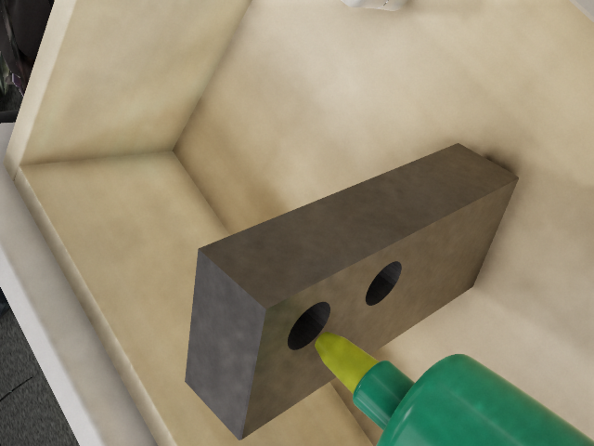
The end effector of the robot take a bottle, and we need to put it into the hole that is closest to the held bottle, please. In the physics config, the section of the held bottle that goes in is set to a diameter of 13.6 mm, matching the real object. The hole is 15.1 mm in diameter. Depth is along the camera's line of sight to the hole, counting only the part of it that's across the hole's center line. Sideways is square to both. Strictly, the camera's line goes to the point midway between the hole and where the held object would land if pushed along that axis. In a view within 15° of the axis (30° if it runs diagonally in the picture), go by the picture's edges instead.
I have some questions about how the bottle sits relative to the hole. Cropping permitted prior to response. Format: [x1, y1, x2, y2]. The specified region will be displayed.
[200, 186, 460, 446]
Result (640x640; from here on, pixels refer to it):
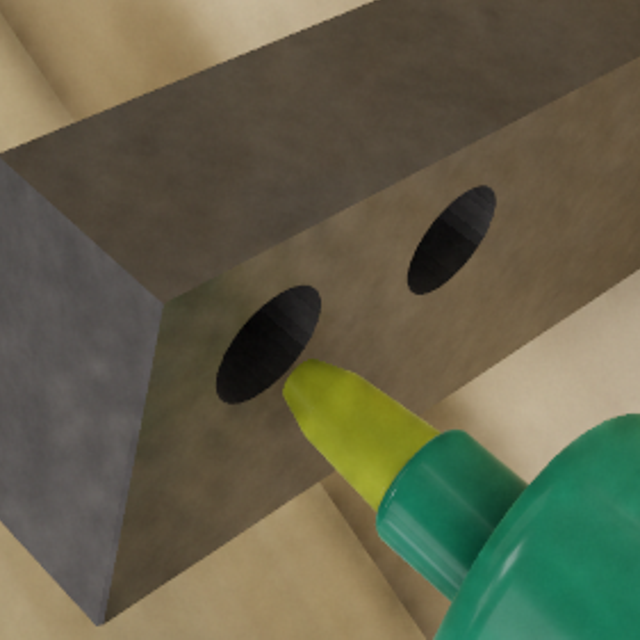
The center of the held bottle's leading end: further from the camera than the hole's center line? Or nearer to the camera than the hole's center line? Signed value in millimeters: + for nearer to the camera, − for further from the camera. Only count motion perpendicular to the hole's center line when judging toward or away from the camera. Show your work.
Leading end at (298, 376), hole at (269, 345)
Gap along the axis ≈ 2.5 mm
Pushed straight in, it lands at (282, 362)
Its miss has a component of 20.7 px further from the camera
Scale that way ≈ 4.05 px/mm
Offset = 20.7 / 4.05 = 5.1 mm
Answer: -5.1
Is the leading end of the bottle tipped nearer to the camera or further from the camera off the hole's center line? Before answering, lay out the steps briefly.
Leading end at (298, 376)
30 mm back along its center line: (519, 568)
If it were straight, that would be at (516, 567)
The difference has a component of 3.6 px further from the camera
At about 2.68 px/mm, that's 3.6 / 2.68 = 1.3 mm
Its rear end leans asin(1.3 / 30) = 2° that way, so its leading end points nearer to the camera
Answer: Nearer
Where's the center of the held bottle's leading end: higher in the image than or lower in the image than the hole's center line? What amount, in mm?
0.5 mm lower
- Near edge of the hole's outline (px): (245, 323)
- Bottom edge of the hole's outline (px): (221, 401)
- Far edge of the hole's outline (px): (292, 365)
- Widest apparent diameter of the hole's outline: 146 px
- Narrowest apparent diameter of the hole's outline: 62 px
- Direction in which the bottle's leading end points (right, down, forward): [-0.69, -0.53, 0.49]
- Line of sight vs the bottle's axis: 69 deg
